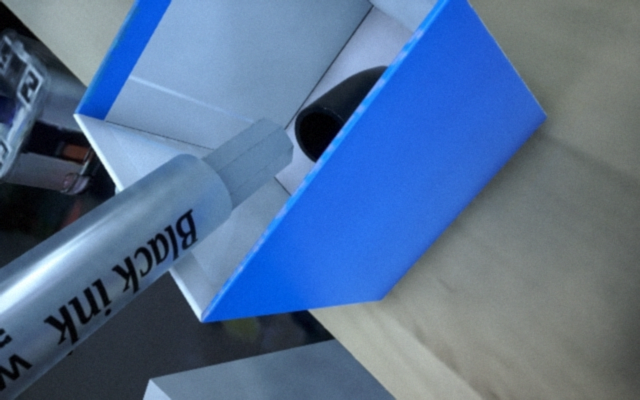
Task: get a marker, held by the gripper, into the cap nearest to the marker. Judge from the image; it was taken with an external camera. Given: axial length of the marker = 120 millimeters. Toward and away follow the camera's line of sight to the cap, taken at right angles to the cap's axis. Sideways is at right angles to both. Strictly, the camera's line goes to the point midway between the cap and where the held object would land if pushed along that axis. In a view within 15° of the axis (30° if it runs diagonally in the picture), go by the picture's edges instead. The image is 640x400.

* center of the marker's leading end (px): [272, 142]
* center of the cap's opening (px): [322, 138]
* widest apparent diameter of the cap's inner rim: 56 px
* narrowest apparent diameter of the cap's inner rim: 42 px
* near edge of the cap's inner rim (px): [340, 125]
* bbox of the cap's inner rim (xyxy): [299, 112, 347, 162]
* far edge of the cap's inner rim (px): [306, 150]
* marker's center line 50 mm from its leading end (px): [139, 241]
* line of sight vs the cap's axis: 41°
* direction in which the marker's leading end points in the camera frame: [0.54, -0.53, 0.65]
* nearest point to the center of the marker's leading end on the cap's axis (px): [294, 163]
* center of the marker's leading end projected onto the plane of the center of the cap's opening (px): [302, 119]
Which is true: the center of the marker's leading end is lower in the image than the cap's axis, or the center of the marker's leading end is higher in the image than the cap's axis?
higher
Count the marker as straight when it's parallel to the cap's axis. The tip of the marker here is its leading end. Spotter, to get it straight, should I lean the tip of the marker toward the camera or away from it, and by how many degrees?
Away from the camera, 3°
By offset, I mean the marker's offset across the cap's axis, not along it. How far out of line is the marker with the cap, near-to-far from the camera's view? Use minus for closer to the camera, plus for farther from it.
+1.8 mm
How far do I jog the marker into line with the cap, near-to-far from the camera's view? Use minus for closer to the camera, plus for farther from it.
-1.8 mm
